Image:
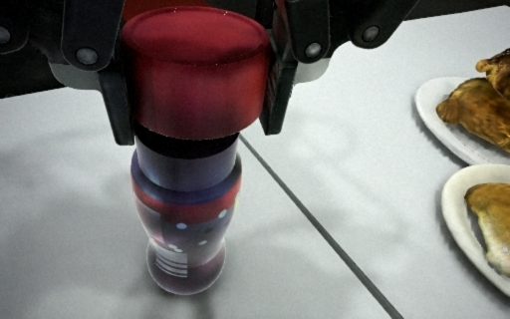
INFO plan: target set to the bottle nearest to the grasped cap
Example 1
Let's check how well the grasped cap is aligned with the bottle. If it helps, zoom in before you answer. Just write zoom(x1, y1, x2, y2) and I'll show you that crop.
zoom(60, 0, 310, 250)
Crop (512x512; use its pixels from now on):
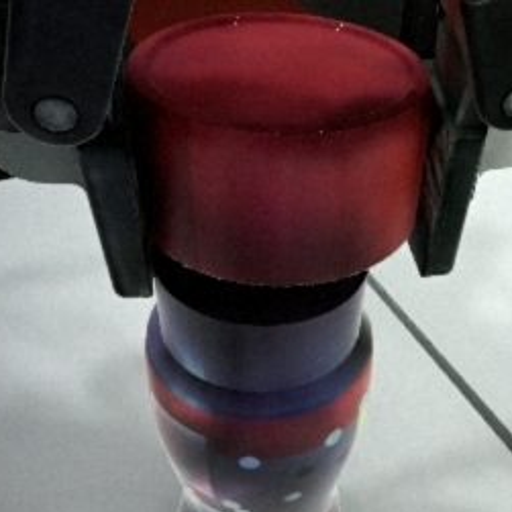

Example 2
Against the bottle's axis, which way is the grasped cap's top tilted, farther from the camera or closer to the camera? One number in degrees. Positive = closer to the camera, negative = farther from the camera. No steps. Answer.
-3

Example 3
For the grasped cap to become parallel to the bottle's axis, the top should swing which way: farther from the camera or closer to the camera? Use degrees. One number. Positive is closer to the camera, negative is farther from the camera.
3

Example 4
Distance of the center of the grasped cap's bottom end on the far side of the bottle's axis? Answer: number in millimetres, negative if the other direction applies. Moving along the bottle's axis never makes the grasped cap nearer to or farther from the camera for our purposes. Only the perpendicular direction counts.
3.9

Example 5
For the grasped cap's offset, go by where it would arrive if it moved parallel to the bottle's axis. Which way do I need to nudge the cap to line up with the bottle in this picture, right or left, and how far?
Left, 3.5 mm

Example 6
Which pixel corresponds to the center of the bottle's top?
[264, 250]

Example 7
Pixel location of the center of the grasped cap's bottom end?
[283, 203]

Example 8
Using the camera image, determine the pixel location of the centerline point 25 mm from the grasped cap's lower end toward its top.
[284, 76]

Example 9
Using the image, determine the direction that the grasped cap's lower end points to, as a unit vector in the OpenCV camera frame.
[-0.11, 0.74, 0.66]

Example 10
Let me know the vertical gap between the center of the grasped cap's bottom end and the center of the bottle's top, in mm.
8.5 mm

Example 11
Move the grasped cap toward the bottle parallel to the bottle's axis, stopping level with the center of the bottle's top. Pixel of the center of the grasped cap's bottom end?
[282, 238]

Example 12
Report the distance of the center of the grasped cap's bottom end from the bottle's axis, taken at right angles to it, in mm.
5.2 mm
